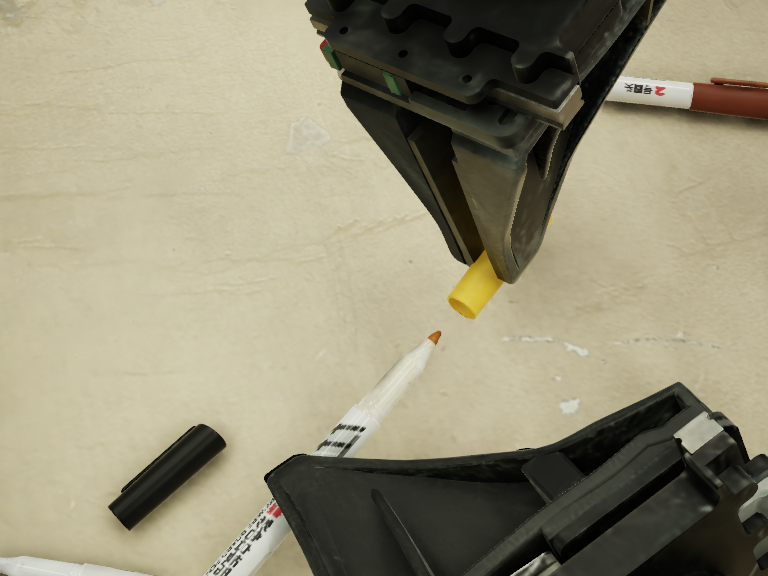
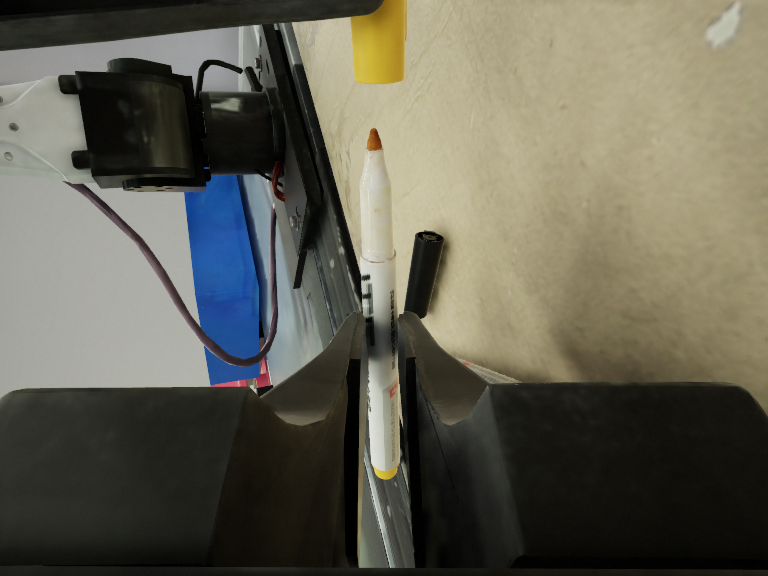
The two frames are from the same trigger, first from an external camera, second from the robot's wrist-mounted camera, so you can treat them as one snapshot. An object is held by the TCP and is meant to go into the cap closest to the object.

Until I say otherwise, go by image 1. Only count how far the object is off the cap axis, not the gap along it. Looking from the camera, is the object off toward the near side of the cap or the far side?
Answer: Near side
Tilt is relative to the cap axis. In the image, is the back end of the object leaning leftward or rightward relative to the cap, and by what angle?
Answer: Leftward, 3°
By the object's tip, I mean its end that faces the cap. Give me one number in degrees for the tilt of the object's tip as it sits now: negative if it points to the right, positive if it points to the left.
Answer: -3°
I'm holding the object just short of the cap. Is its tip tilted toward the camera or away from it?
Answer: Toward the camera.
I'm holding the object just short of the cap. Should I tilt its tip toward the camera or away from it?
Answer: Away from the camera.
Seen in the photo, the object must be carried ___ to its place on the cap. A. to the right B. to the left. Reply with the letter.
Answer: A
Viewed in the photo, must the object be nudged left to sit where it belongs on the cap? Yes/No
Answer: No
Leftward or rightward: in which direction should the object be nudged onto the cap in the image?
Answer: Rightward
